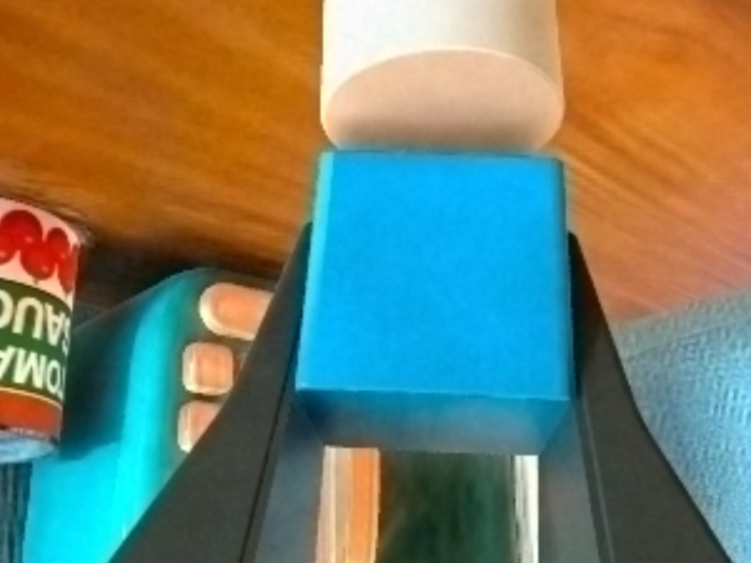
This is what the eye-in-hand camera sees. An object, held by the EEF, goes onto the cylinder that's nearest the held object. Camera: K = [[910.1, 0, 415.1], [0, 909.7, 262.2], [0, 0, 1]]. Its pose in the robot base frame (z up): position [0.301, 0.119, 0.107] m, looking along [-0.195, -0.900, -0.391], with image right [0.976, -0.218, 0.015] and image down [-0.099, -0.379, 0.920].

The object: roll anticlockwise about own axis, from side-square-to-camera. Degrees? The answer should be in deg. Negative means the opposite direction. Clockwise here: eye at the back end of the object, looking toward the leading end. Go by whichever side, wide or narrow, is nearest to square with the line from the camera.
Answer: 0
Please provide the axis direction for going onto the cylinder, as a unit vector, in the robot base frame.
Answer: [0.00, 0.00, -1.00]
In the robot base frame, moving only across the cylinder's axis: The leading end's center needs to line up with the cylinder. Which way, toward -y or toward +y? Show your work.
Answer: Move to the right ≈ 0.7 mm, along [0.98, -0.18, 0.00]
Move away from the viewer ≈ -14.6 mm, along [-0.18, -0.98, 0.00]
y: 0.7 × -0.18 + -14.6 × -0.98 = 14.2 mm
Answer: +y
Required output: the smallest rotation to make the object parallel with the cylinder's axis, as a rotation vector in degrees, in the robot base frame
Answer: [1, 3, 0]
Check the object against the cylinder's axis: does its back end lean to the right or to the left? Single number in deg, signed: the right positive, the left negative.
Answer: -3
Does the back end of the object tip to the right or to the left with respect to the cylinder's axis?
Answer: Left
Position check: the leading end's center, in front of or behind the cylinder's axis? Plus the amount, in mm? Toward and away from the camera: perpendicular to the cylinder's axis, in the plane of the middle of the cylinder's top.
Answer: 14.6 mm behind
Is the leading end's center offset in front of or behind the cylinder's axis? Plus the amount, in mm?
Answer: 14.6 mm behind
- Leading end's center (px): [439, 208]
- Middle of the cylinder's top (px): [442, 122]
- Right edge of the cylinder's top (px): [565, 118]
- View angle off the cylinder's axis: 58°
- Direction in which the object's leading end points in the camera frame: [0.04, -0.91, 0.40]
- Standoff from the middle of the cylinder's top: 3.9 mm
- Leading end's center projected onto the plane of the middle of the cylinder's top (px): [438, 181]
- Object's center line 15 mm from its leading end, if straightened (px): [442, 316]
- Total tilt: 3°
